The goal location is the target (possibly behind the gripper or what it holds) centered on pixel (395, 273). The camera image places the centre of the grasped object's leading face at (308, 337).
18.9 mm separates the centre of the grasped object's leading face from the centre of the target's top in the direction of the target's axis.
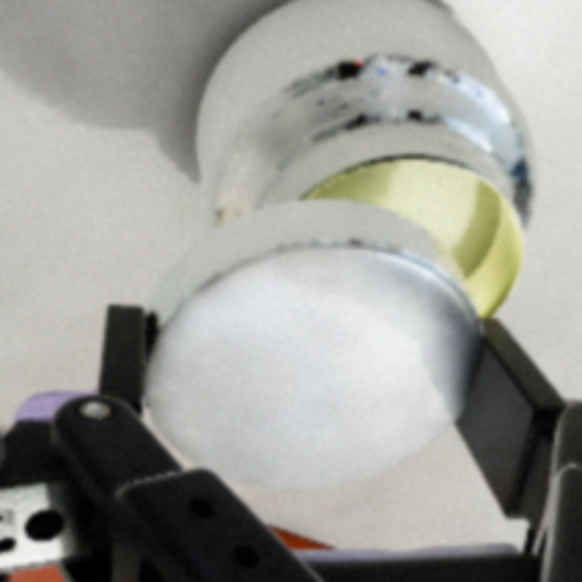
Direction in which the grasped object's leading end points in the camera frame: [0.02, -0.61, 0.79]
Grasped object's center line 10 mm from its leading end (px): (315, 374)
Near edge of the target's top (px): (374, 160)
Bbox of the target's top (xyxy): [260, 159, 524, 369]
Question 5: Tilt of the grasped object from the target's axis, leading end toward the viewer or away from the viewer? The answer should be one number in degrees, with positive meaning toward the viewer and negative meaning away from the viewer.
-1.2
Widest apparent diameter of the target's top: 270 px
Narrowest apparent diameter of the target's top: 207 px
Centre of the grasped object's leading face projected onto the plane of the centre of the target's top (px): (298, 275)
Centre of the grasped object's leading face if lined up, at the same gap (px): (413, 334)
